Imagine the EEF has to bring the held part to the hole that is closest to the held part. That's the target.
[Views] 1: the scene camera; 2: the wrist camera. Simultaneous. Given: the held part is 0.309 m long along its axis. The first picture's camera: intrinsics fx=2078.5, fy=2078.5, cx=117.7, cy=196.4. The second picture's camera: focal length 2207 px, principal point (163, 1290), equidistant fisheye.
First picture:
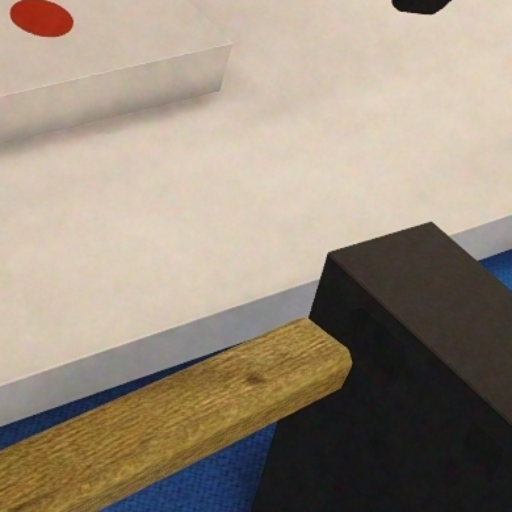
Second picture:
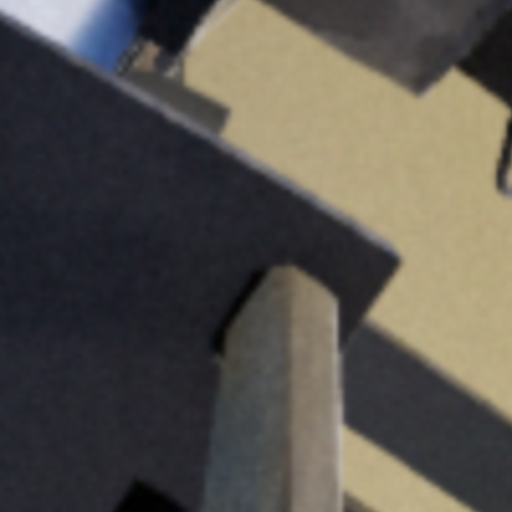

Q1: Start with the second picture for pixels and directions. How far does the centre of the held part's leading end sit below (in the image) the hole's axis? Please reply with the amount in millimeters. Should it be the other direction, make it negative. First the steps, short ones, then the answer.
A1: Leading end at (281, 322), hole at (268, 330)
Gap along the axis ≈ 11.7 mm
Pushed straight in, it lands at (279, 311)
Its miss has a component of 19.3 px toward the top of the picture
Scale that way ≈ 6.42 px/mm
Offset = 19.3 / 6.42 = 3.0 mm
Answer: -3.0

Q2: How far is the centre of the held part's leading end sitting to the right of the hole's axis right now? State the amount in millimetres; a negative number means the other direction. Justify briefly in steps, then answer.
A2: Leading end at (281, 322), hole at (268, 330)
Gap along the axis ≈ 11.7 mm
Pushed straight in, it lands at (279, 311)
Its miss has a component of 11.6 px right
Scale that way ≈ 6.69 px/mm
Offset = 11.6 / 6.69 = 1.7 mm
Answer: +1.7

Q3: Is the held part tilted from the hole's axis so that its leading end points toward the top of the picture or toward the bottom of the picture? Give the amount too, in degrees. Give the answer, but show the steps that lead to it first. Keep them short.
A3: Leading end at (281, 322)
50 mm back along its center line: (273, 436)
If it were straight, that would be at (292, 377)
The difference has a component of 61.0 px toward the bottom of the picture
At about 7.75 px/mm, that's 61.0 / 7.75 = 7.9 mm
Its back end leans asin(7.9 / 50) = 9° that way, so its leading end points toward the top of the picture
Answer: 9 degrees up

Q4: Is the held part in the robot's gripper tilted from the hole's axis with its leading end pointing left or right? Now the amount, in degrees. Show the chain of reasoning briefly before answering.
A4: Leading end at (281, 322)
50 mm back along its center line: (273, 436)
If it were straight, that would be at (292, 377)
The difference has a component of 18.2 px left
At about 8.09 px/mm, that's 18.2 / 8.09 = 2.2 mm
Its back end leans asin(2.2 / 50) = 3° that way, so its leading end points right
Answer: 3 degrees right
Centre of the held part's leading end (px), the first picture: (321, 352)
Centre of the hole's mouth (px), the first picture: (372, 348)
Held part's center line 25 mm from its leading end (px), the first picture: (242, 390)
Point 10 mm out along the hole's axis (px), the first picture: (337, 360)
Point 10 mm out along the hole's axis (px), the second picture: (269, 340)
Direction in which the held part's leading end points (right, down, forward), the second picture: [0.07, -0.67, 0.74]
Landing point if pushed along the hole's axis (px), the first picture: (362, 338)
